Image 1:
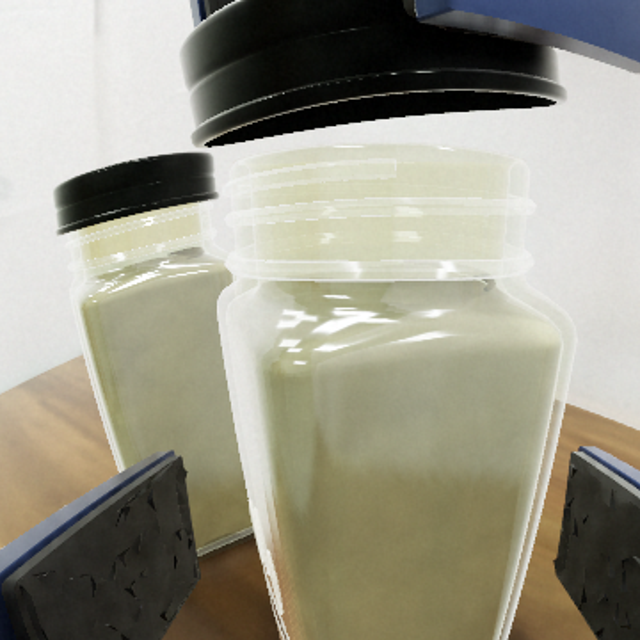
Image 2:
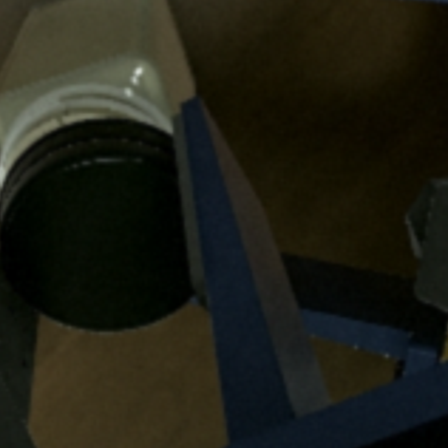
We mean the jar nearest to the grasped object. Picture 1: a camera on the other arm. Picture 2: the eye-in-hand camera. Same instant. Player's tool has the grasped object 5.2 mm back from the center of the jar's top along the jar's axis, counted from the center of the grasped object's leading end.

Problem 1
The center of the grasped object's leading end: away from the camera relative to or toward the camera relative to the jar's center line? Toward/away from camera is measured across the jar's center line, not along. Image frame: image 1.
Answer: toward
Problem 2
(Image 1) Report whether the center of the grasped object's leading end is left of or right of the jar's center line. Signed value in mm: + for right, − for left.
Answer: -0.2
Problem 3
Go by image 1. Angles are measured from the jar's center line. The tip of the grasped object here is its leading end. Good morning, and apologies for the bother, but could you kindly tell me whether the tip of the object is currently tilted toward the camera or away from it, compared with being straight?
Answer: Away
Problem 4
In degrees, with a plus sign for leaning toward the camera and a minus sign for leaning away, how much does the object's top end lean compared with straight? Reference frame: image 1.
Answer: +4.8°
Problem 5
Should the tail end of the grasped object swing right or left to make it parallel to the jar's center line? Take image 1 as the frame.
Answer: right
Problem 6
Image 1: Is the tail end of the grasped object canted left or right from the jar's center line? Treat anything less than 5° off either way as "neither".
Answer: left
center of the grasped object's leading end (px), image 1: (378, 111)
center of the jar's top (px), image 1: (379, 154)
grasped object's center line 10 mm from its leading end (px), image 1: (366, 36)
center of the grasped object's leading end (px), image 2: (106, 211)
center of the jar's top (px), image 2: (88, 198)
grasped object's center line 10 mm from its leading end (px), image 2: (108, 242)
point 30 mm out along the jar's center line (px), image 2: (77, 272)
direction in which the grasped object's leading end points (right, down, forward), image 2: [0.00, -0.52, 0.85]
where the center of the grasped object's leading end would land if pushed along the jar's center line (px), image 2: (107, 200)
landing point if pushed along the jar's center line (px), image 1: (378, 151)
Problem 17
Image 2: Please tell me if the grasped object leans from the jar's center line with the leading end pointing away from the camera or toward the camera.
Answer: toward
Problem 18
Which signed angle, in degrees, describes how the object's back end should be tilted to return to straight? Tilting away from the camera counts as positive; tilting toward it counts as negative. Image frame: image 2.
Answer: -7.5°
